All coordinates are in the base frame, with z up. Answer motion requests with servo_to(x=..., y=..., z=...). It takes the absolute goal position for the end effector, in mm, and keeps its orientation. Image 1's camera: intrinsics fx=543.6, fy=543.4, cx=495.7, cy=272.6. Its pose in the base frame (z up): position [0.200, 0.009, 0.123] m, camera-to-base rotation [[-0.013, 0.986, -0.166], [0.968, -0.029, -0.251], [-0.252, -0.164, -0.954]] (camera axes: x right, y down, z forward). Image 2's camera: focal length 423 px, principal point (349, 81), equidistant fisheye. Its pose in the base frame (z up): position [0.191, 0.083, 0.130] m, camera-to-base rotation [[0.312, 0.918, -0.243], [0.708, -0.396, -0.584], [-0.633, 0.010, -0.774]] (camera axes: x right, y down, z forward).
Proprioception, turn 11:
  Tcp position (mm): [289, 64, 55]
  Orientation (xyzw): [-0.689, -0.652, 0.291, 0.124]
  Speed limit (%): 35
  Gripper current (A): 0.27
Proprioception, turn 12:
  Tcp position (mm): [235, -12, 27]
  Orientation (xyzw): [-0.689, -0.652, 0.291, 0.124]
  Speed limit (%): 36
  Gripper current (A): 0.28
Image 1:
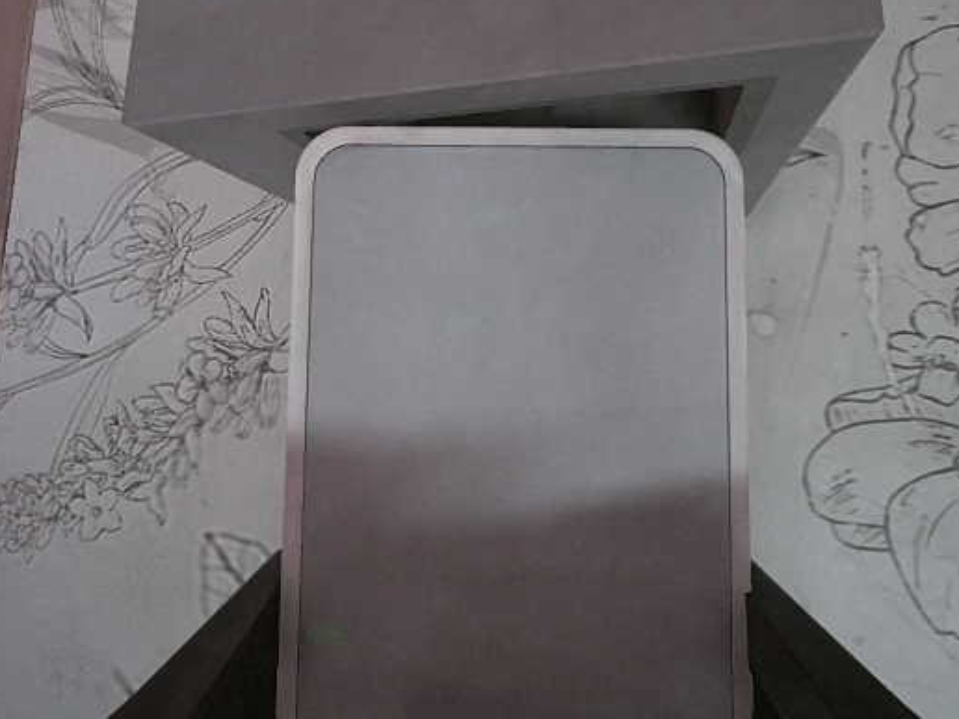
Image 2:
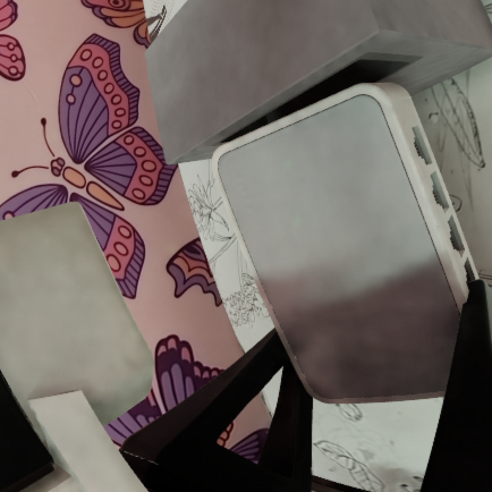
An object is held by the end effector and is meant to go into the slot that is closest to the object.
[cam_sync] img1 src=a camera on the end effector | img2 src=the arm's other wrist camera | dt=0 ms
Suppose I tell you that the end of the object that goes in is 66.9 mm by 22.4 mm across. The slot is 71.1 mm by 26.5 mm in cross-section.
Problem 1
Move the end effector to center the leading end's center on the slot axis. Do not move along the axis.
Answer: servo_to(x=235, y=-13, z=21)
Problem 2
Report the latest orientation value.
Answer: [-0.689, -0.652, 0.291, 0.124]
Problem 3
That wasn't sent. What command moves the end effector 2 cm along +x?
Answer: servo_to(x=255, y=-12, z=27)
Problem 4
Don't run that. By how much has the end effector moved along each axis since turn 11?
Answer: [-54, -76, -28]
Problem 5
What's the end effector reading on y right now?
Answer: -12 mm
